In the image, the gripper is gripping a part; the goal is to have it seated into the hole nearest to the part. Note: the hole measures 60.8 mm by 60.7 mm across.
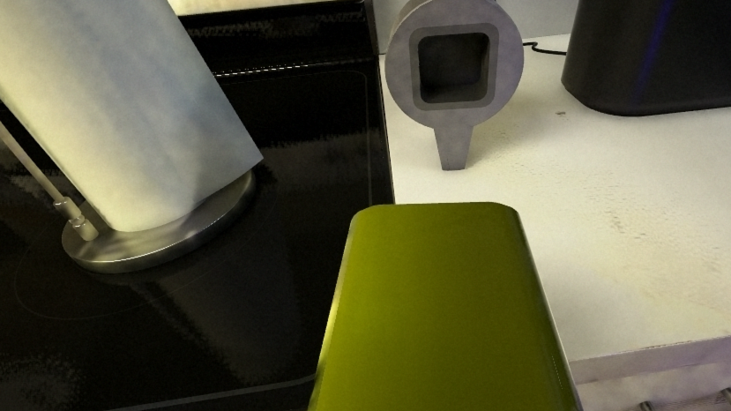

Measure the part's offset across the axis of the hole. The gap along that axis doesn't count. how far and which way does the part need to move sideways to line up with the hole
24 mm right

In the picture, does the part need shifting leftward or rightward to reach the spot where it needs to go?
It needs shifting rightward.

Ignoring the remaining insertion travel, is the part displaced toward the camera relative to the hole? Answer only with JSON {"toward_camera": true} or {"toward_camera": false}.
{"toward_camera": true}
